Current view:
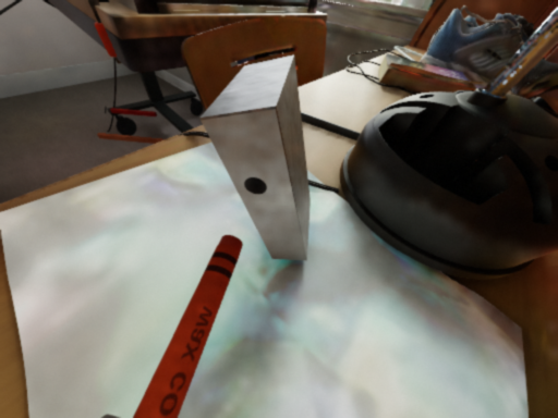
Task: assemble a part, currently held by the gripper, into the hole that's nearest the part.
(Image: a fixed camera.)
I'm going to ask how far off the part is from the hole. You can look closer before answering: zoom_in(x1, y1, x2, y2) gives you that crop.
zoom_in(140, 150, 350, 360)
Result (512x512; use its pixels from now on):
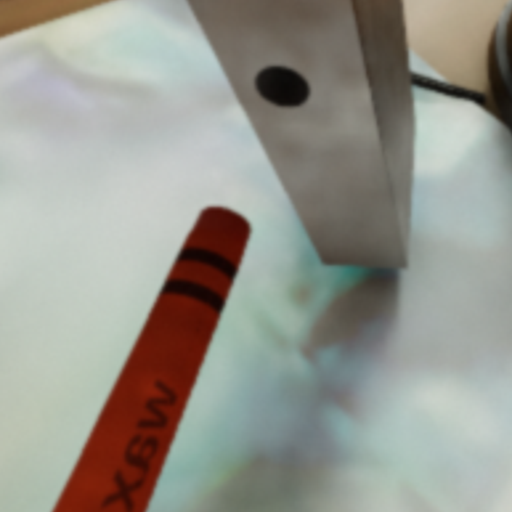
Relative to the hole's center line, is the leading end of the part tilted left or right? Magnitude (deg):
Right, 4°
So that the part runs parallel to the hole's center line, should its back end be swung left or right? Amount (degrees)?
Right, 4°
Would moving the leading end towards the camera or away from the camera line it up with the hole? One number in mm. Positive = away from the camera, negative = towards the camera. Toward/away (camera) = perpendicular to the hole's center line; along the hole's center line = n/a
-3.4
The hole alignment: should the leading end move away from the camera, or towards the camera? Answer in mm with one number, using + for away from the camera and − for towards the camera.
-3.4
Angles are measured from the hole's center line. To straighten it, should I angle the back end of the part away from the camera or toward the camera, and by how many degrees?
Away from the camera, 3 degrees
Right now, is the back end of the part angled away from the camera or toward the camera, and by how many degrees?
Toward the camera, 3 degrees
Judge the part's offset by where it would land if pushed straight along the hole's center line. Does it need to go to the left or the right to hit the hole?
right
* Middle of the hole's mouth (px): [282, 87]
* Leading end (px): [226, 220]
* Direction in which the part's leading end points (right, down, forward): [0.20, -0.72, 0.67]
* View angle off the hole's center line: 47°
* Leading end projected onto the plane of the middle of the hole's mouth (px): [268, 96]
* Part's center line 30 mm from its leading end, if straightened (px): [139, 477]
